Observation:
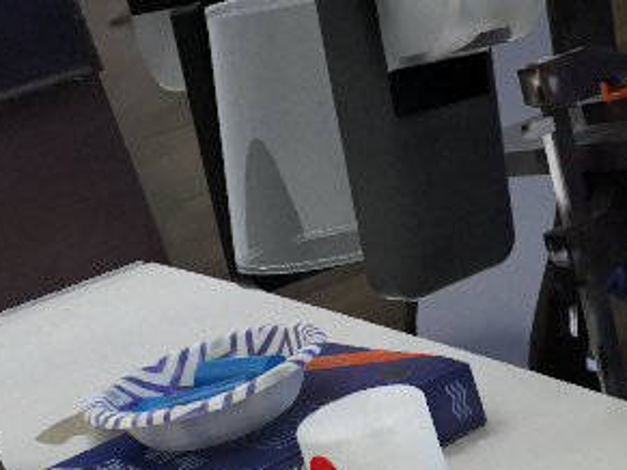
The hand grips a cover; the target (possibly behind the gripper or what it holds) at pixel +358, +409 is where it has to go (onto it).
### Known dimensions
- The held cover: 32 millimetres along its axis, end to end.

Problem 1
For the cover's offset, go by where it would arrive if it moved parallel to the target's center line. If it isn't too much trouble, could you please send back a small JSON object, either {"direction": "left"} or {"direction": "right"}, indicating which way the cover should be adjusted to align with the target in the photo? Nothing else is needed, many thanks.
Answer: {"direction": "left"}
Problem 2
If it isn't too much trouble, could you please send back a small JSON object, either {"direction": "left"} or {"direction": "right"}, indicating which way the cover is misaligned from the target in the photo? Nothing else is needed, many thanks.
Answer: {"direction": "right"}
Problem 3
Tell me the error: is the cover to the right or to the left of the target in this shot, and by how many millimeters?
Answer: To the right, 3.3 millimeters
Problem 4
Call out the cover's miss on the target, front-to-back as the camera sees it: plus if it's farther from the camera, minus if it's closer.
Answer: +12.3 mm
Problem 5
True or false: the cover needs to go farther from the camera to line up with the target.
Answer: False
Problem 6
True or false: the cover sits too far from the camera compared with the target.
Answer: True
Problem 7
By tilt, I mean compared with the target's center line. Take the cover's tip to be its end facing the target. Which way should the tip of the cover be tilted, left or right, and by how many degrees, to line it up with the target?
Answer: Right, 6 degrees
